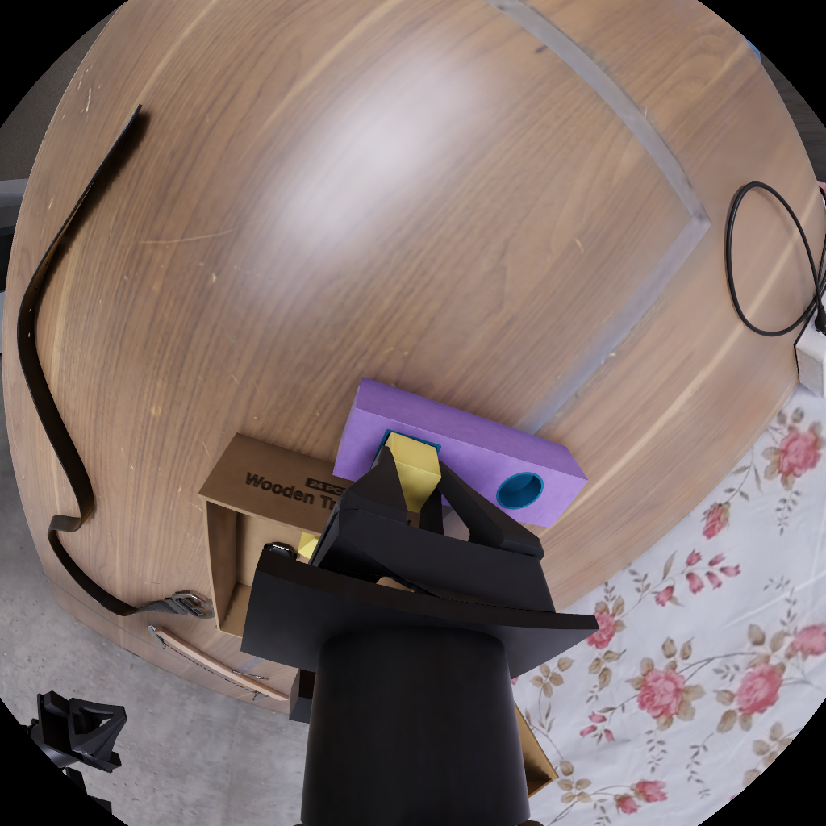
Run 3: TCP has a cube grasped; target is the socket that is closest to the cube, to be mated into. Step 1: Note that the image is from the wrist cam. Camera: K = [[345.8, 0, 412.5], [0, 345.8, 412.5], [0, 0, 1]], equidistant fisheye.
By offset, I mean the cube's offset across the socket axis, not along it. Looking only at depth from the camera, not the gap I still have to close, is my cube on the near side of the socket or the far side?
It's on the near side.
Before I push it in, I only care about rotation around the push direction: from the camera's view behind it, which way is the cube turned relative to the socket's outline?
Clockwise
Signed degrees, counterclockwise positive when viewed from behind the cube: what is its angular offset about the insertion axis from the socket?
-4
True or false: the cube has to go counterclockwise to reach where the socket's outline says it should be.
True.
